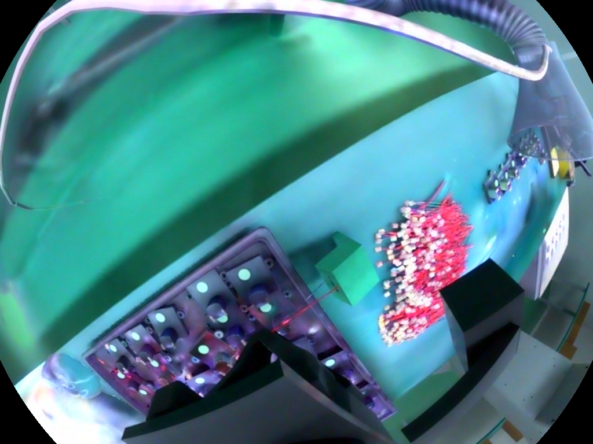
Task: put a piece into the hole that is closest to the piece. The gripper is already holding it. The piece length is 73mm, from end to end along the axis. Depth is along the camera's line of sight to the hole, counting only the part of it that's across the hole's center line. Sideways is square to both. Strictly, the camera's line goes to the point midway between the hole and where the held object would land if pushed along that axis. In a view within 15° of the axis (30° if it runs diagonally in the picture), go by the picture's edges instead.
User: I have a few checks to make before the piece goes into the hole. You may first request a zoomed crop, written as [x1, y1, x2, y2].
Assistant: [300, 250, 400, 350]
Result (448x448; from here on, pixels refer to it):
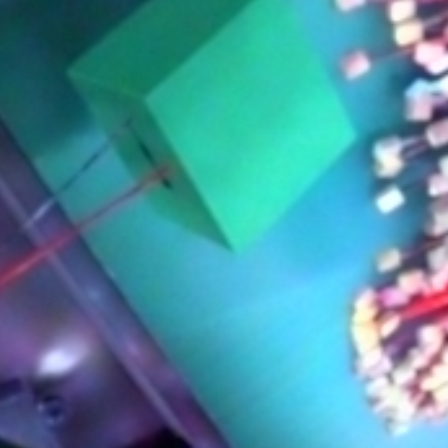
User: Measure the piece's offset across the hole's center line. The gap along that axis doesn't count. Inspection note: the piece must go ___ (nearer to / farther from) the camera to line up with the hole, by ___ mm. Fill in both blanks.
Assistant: Farther from, 8 mm
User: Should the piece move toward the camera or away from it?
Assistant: away
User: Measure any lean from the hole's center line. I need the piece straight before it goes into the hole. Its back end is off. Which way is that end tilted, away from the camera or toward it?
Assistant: Away from the camera.
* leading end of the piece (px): (151, 143)
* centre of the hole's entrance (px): (149, 157)
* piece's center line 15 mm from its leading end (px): (77, 204)
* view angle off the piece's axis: 82 degrees
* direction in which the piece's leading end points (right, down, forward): [0.79, -0.59, 0.18]
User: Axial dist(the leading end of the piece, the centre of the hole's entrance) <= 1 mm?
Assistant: yes
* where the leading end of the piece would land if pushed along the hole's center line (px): (155, 141)
